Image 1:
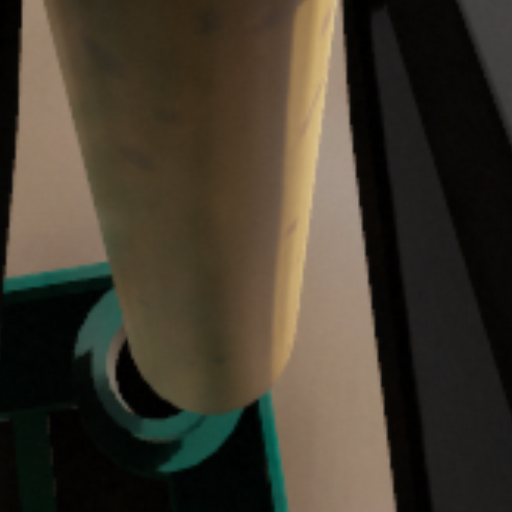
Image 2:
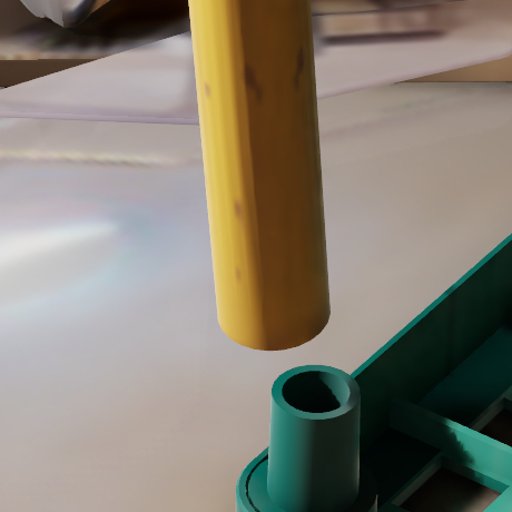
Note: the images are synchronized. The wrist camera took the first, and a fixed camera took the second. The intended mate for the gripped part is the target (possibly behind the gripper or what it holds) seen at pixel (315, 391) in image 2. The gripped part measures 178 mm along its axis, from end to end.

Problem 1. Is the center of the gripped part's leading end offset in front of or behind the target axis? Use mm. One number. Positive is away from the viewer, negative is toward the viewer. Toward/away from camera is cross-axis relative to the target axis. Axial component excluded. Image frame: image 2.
1.5
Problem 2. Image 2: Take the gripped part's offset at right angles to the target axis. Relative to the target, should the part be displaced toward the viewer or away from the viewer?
Toward the viewer
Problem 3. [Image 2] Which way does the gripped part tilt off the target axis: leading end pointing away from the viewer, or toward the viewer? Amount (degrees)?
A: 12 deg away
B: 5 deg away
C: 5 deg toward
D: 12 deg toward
B
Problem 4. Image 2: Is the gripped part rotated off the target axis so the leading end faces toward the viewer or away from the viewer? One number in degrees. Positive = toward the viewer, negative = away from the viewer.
-5
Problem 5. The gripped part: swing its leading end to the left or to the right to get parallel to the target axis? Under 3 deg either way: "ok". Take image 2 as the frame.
left
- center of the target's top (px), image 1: (156, 363)
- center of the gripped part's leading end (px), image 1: (210, 318)
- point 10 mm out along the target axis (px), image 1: (153, 360)
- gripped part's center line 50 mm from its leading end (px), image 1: (204, 218)
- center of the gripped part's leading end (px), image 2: (274, 312)
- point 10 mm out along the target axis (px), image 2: (317, 346)
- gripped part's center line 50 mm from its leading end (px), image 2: (256, 86)
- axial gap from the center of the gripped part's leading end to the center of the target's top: 16.0 mm
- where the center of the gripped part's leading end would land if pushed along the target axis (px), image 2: (272, 385)
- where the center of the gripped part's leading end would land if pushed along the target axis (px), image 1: (210, 326)
